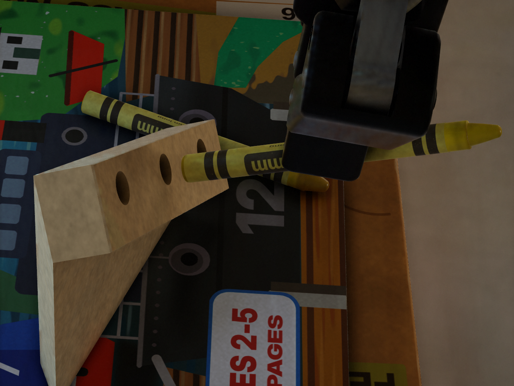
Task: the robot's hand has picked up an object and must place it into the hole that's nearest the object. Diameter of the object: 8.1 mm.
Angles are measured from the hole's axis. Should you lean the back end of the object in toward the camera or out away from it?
away

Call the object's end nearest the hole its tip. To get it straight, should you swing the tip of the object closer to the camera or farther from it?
closer

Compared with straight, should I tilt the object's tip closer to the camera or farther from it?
Closer to the camera.

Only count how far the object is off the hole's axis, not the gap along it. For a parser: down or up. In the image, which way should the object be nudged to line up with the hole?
up

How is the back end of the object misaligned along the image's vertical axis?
Tilted down

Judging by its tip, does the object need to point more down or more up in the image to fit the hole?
down

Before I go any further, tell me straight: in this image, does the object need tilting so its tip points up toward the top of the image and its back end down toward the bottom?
No
